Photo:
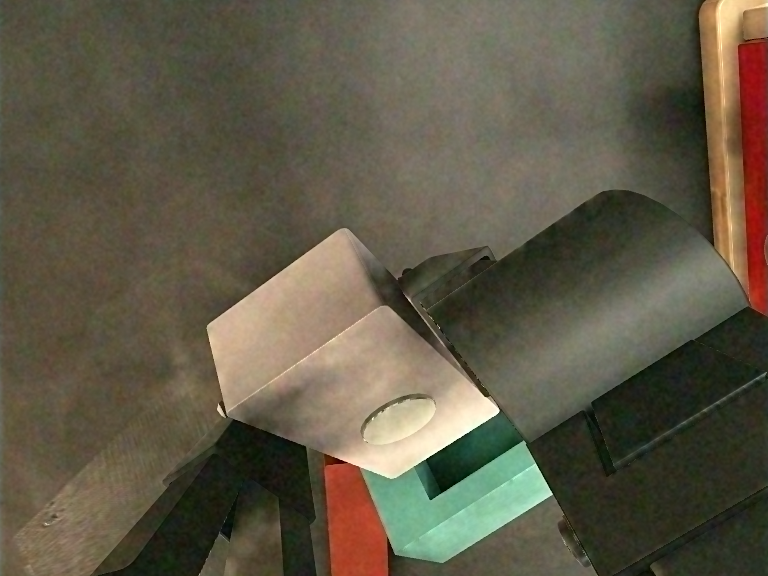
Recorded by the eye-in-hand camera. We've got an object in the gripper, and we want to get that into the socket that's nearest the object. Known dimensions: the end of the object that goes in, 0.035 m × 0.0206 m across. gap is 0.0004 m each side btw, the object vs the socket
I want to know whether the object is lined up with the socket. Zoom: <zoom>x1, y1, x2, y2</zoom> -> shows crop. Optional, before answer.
<zoom>260, 166, 670, 576</zoom>
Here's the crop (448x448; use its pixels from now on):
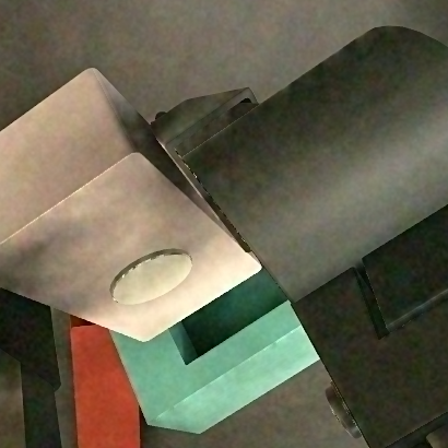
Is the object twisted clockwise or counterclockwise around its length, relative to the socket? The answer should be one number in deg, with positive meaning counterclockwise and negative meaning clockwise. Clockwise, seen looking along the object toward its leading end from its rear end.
-1
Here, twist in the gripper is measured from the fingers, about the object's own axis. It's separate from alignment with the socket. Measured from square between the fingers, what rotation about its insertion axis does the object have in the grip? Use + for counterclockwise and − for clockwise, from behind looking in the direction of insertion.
-2°
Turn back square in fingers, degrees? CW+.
-2°
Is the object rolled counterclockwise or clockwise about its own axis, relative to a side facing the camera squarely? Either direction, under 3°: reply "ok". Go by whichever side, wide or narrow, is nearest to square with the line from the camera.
clockwise
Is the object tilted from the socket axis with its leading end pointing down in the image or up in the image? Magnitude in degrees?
up, 1°
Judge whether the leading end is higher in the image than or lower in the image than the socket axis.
higher
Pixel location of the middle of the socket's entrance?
(221, 297)
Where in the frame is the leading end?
(185, 270)
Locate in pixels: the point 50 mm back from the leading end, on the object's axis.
(84, 202)
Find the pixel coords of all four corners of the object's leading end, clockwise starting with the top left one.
(116, 273), (224, 202), (264, 268), (145, 343)
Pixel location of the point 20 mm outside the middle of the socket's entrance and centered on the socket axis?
(195, 278)
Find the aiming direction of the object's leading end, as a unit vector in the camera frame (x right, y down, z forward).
[0.45, 0.44, 0.78]
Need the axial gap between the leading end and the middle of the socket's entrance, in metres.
0.0221 m
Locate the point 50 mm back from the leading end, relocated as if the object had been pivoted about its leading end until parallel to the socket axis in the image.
(85, 198)
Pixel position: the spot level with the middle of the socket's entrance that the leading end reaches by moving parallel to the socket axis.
(215, 292)
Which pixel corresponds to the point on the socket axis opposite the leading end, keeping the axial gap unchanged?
(192, 276)
